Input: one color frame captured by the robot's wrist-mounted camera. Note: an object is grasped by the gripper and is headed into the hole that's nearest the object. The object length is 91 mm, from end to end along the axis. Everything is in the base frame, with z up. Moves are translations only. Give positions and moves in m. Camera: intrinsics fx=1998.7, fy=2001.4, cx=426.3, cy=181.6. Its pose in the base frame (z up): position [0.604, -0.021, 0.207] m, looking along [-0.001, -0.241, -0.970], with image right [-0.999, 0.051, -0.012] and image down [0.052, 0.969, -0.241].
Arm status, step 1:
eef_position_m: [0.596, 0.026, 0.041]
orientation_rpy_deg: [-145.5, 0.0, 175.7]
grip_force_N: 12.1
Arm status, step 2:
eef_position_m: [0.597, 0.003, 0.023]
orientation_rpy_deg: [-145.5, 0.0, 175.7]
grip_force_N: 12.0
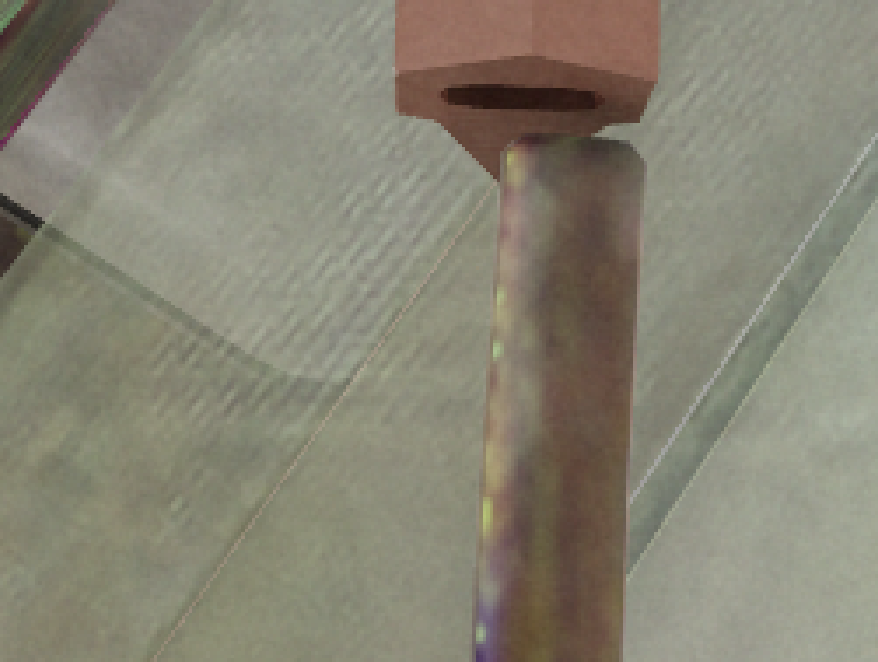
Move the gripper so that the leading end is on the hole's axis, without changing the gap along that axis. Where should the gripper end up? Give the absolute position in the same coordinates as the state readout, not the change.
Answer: [0.602, 0.003, 0.024]
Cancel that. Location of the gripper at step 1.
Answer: [0.596, 0.026, 0.041]
